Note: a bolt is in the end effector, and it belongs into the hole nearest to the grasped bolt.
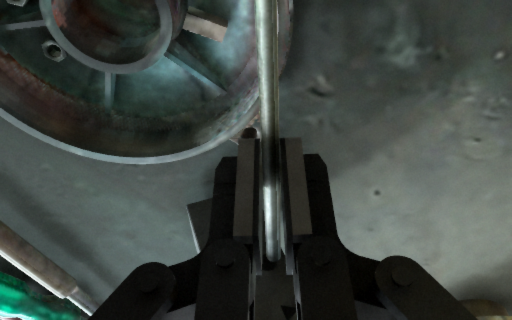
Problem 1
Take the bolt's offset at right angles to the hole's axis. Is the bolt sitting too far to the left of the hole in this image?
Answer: No

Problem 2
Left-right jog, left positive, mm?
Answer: 3 mm

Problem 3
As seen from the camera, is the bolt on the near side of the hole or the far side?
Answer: far
